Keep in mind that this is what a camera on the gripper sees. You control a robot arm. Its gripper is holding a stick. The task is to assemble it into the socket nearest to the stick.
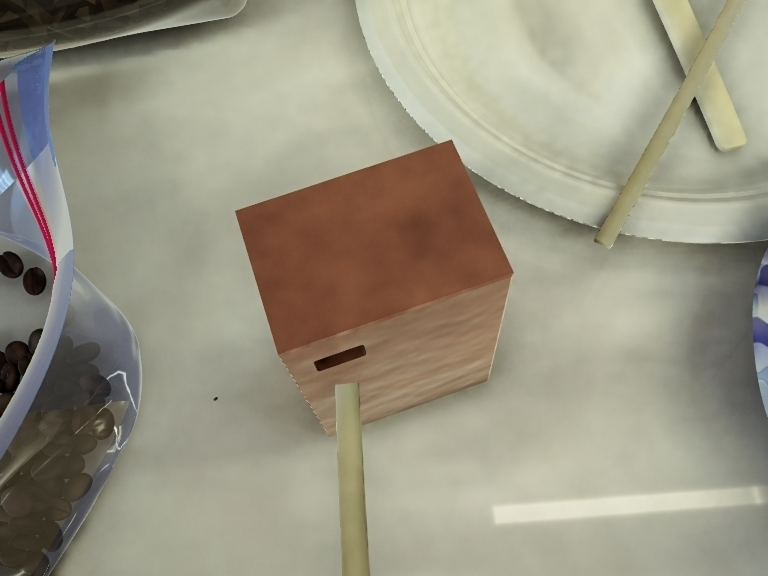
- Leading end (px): (347, 384)
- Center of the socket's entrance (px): (340, 358)
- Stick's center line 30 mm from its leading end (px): (360, 522)
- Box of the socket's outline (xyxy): [312, 344, 366, 372]
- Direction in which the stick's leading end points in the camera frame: [-0.12, -0.83, 0.54]
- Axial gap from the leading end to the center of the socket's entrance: 5.6 mm
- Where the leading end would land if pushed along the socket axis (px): (339, 362)
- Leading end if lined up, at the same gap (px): (348, 381)
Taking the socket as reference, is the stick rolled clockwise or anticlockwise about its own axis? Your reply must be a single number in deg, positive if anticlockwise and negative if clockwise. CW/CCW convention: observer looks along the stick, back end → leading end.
-1
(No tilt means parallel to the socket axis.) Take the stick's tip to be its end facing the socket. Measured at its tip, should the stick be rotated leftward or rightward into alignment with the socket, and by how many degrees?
Leftward, 12°
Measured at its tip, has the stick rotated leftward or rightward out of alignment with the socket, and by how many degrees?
Rightward, 12°
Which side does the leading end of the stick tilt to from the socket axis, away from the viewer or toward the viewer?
Away
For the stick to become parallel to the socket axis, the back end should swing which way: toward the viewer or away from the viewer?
Away
